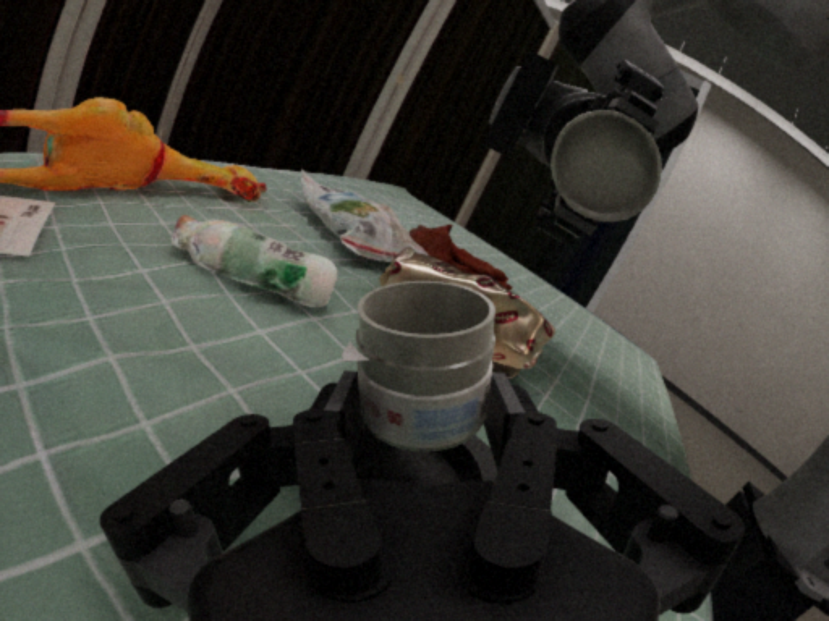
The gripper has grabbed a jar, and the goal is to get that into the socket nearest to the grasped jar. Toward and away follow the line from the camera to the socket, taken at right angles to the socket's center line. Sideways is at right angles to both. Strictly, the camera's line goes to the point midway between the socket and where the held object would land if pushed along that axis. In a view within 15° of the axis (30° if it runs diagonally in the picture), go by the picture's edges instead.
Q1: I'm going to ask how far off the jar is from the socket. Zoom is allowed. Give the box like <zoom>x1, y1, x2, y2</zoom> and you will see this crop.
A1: <zoom>260, 220, 620, 580</zoom>
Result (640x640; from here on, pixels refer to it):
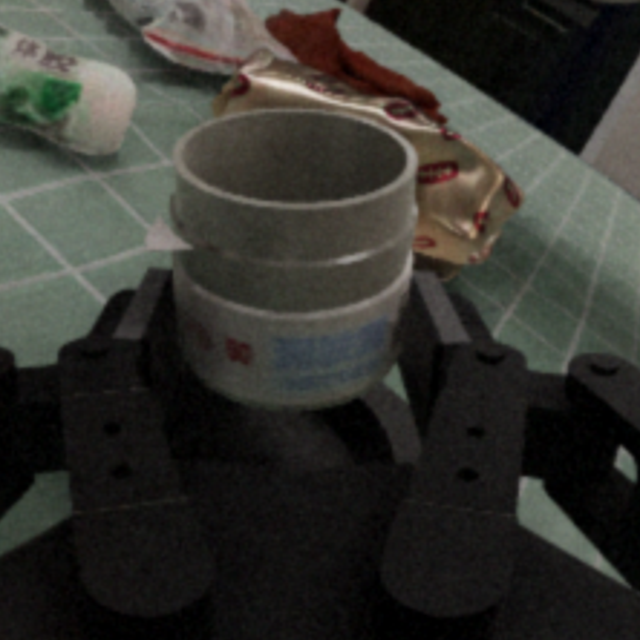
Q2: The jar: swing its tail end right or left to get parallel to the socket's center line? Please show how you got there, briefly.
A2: Lower end at (289, 342)
30 mm back along its center line: (293, 224)
If it were straight, that would be at (357, 237)
The difference has a component of 59.5 px left
At about 5.01 px/mm, that's 59.5 / 5.01 = 11.9 mm
Its tail end leans asin(11.9 / 30) = 23° that way, so its lower end points right
Answer: right
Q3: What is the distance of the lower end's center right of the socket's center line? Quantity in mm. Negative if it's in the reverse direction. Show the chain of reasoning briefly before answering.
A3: Lower end at (289, 342), socket at (304, 428)
Gap along the axis ≈ 21.8 mm
Pushed straight in, it lands at (247, 405)
Its miss has a component of 59.6 px left
Scale that way ≈ 4.19 px/mm
Offset = 59.6 / 4.19 = 14.2 mm
Answer: -14.2
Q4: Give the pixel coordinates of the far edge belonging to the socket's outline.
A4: (336, 378)
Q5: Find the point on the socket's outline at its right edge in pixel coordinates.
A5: (391, 485)
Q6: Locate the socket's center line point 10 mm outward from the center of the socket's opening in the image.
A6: (324, 401)
